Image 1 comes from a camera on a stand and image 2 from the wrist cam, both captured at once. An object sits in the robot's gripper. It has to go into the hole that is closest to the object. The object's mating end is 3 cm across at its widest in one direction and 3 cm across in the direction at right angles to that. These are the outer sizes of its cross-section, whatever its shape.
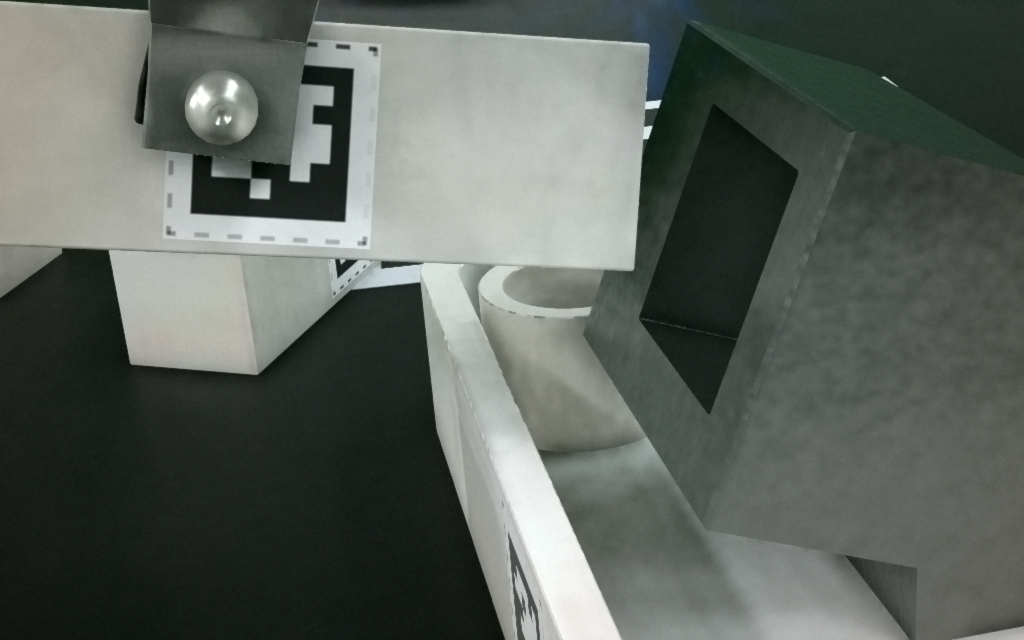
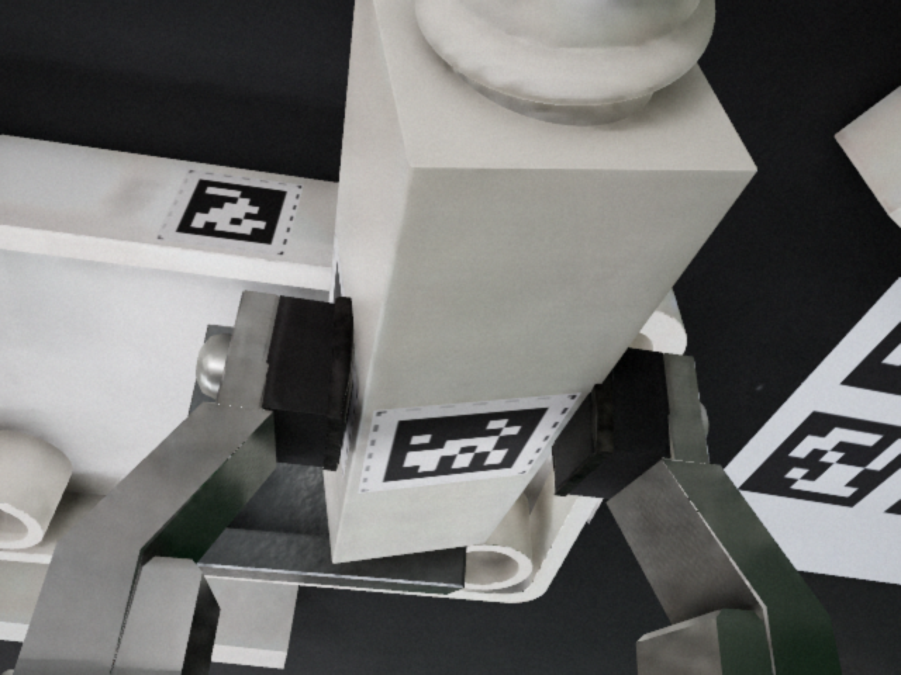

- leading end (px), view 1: (616, 153)
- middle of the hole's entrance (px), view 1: (711, 252)
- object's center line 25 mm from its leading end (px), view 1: (440, 144)
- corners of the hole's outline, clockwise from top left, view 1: (712, 102), (799, 171), (709, 416), (638, 318)
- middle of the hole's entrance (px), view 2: (301, 454)
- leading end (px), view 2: (399, 480)
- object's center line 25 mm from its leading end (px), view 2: (418, 424)
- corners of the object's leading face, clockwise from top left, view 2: (317, 419), (457, 408), (485, 543), (332, 564)
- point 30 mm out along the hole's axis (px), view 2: (291, 416)
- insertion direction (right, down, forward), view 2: [-0.13, 0.38, 0.92]
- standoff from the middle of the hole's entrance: 9.5 mm
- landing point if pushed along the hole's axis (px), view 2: (396, 488)
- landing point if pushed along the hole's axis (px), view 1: (677, 168)
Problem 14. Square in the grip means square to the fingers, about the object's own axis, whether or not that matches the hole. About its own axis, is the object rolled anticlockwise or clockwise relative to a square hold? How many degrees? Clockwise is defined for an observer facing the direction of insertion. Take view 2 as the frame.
anticlockwise, 13°
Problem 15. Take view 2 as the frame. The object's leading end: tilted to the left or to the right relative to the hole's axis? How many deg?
left, 4°
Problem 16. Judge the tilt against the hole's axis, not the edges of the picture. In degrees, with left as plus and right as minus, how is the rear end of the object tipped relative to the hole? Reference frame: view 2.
-4°
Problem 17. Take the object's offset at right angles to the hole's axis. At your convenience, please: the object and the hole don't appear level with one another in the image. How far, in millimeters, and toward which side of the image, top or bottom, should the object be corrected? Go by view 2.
Toward the top, 6.8 mm
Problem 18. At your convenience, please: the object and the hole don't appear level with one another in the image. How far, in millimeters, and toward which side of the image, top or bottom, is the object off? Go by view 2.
Toward the bottom, 6.8 mm
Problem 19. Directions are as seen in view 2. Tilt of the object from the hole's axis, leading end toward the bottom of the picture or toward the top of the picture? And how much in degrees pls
down, 11°
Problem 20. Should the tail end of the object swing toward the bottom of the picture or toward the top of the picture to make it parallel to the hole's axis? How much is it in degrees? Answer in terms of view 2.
down, 11°
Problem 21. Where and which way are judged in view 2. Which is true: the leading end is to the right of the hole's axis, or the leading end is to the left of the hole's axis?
right
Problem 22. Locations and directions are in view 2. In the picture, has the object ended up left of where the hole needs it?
No
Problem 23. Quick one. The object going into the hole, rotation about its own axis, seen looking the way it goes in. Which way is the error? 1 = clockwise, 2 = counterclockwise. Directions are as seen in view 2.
2
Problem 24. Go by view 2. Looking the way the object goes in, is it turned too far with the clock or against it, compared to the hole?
Against it
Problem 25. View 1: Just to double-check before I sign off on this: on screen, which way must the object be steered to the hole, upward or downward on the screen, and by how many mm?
Downward, 10.0 mm
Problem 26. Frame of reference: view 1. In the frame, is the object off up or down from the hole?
up
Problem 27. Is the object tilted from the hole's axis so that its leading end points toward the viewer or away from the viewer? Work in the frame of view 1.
toward
